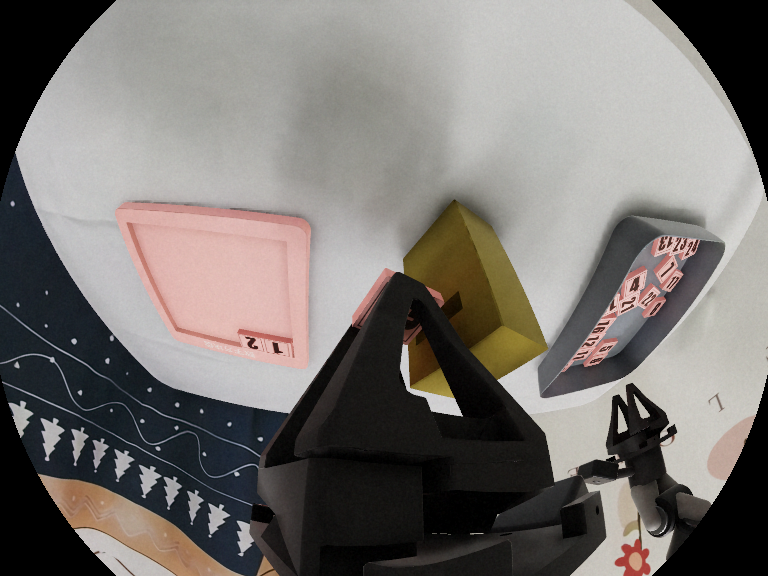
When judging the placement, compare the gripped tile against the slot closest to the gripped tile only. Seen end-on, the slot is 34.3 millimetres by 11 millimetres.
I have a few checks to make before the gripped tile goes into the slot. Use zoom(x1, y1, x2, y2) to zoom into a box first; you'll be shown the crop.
zoom(340, 240, 490, 390)
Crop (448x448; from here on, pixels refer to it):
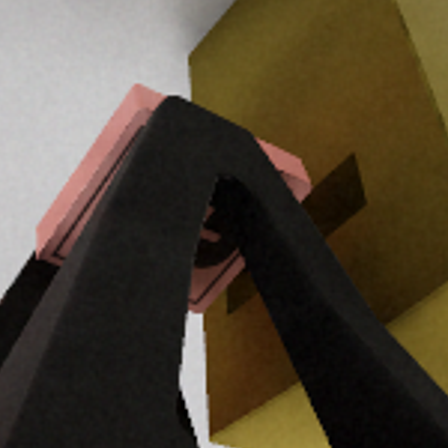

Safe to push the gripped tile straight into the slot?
No. Twist the gripped tile 11° clockwise, as seen from its tail end. Shift the gripped tile 2.7 mm up in the image. Then guide it straight in.

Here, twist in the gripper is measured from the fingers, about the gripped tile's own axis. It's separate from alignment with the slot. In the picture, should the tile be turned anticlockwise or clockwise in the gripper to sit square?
clockwise
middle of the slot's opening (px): (288, 238)
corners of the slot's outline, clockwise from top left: (223, 265), (354, 151), (367, 204), (227, 316)
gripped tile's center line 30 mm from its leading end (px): (82, 173)
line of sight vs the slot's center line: 56°
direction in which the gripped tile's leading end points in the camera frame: [0.85, 0.36, 0.38]
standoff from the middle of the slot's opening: 7.1 mm
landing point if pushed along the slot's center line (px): (284, 254)
